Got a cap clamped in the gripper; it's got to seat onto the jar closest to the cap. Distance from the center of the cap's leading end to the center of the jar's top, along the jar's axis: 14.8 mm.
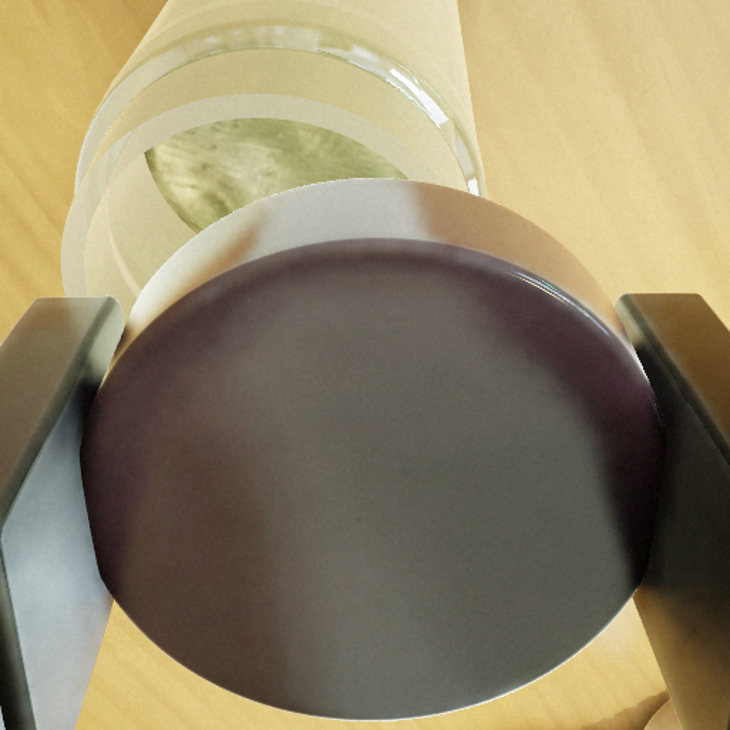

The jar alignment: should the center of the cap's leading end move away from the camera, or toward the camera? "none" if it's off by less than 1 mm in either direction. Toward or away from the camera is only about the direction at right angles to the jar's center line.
toward
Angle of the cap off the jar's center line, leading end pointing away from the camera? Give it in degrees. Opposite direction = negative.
7
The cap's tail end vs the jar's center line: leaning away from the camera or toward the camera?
toward
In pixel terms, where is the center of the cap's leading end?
x=371, y=429
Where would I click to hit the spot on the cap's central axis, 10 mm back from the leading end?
x=374, y=501
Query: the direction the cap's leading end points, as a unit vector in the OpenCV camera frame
[-0.01, -0.51, 0.86]
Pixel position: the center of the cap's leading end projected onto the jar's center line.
x=254, y=391
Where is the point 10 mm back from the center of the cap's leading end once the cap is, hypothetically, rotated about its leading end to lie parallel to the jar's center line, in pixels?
x=369, y=514
